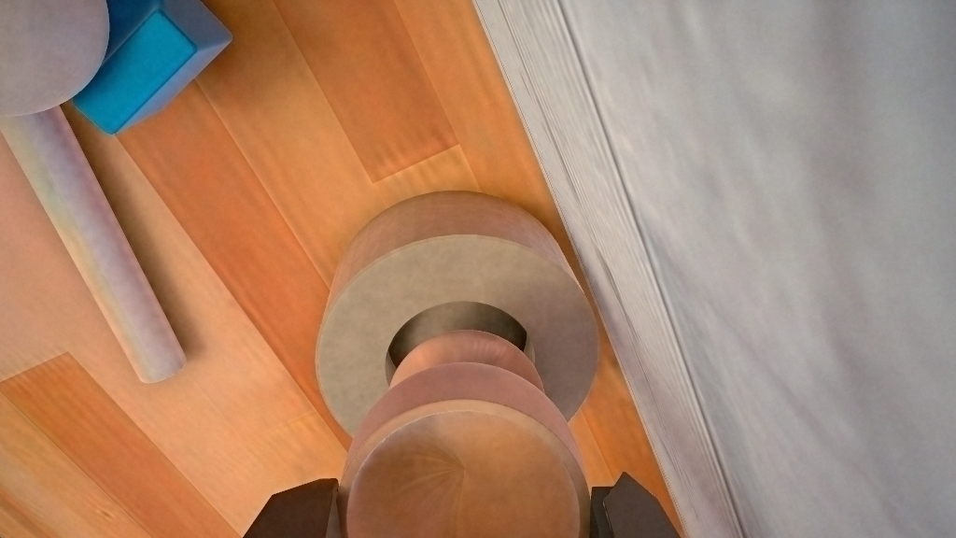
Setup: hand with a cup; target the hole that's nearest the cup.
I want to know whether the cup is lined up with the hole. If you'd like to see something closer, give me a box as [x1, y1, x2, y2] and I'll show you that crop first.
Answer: [320, 128, 730, 538]
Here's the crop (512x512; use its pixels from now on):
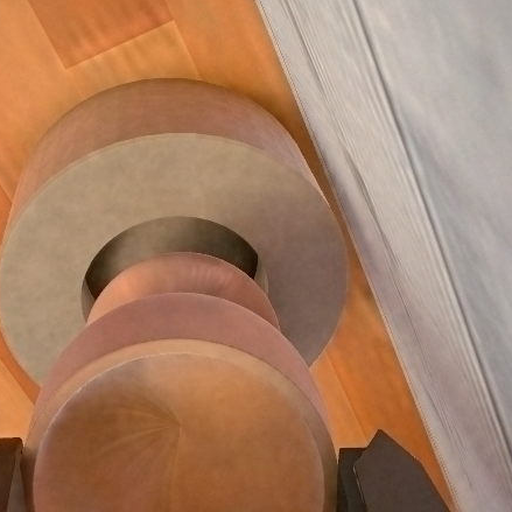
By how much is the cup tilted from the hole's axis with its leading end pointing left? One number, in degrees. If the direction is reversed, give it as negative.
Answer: -3
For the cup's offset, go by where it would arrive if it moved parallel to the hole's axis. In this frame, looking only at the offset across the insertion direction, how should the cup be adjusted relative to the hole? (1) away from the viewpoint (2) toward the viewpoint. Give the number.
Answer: 2
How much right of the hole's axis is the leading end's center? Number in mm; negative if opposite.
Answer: 0.4
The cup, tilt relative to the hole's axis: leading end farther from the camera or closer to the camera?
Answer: Farther
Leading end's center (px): (182, 345)
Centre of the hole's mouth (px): (175, 298)
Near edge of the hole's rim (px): (166, 216)
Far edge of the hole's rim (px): (184, 371)
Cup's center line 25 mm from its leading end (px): (181, 394)
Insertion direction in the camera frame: [-0.09, -0.44, 0.89]
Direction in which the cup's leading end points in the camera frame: [-0.01, -0.15, 0.99]
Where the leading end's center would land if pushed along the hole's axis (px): (178, 309)
